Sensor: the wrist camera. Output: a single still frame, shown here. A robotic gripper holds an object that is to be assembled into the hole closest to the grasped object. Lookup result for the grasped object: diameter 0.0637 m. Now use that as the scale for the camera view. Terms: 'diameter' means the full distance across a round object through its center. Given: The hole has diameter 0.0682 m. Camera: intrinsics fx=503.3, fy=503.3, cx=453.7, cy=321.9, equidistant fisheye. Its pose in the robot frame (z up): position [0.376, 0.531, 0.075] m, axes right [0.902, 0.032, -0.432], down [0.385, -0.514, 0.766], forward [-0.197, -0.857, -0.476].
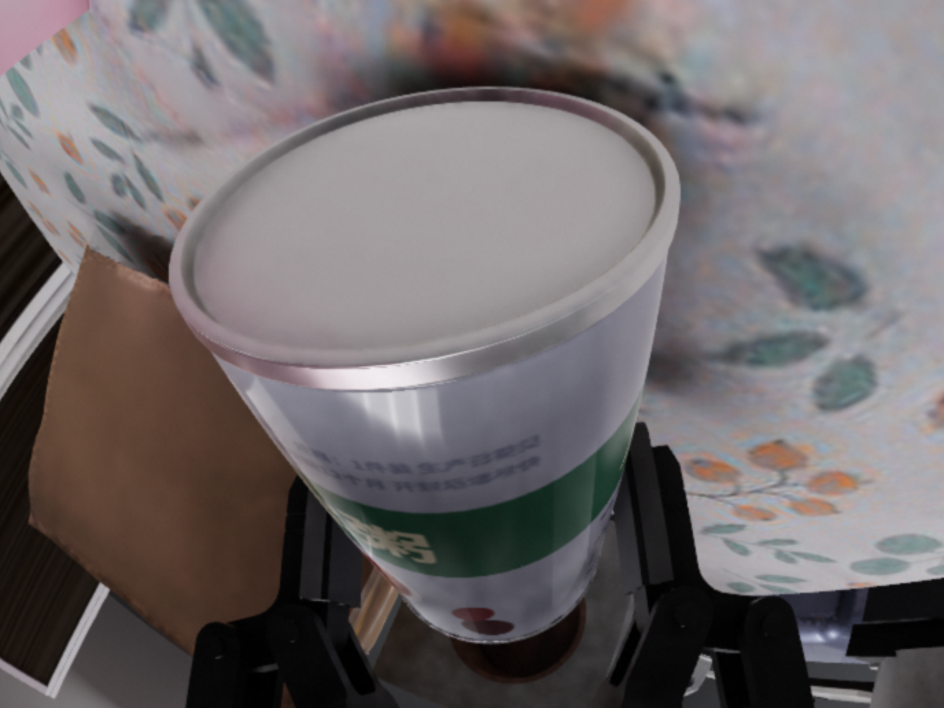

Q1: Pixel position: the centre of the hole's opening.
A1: (514, 615)
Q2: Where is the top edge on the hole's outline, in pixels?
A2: (512, 556)
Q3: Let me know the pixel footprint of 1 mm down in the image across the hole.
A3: 1.8
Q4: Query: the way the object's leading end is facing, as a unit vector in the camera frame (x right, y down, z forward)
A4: [0.15, 0.72, 0.68]
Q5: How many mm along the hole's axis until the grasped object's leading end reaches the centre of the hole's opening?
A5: Hard to tell at this size: probably 104 to 133 mm. A closer look would settle it.
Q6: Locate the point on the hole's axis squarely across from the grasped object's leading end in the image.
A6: (414, 562)
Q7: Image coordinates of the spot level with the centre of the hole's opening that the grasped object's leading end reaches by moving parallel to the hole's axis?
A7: (563, 602)
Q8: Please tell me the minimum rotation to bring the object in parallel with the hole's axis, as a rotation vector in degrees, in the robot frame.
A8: [8, 4, 9]
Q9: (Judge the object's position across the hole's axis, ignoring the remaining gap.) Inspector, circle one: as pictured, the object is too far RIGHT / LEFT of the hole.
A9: Right
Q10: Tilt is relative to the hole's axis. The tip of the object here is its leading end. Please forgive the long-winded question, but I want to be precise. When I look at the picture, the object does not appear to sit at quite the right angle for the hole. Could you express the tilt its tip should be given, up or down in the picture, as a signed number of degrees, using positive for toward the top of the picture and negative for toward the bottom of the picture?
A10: +4°
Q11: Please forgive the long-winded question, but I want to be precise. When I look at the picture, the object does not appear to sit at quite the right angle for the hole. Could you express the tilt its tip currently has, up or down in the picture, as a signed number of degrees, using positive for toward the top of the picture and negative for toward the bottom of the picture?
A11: -4°
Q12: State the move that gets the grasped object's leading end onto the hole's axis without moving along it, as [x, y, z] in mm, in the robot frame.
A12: [-19.0, -8.9, 15.7]
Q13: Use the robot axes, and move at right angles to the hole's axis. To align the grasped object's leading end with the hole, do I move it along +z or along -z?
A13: +z
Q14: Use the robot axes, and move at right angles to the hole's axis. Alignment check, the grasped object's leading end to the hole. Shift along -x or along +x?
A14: -x
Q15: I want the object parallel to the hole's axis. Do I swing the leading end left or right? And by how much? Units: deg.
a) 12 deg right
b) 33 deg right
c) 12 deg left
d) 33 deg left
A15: a
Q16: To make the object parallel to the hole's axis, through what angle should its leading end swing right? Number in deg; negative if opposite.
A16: 12
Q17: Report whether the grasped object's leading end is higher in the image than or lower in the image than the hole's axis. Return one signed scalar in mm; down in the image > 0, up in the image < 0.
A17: -4.2
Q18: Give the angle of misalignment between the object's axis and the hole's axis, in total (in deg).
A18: 13
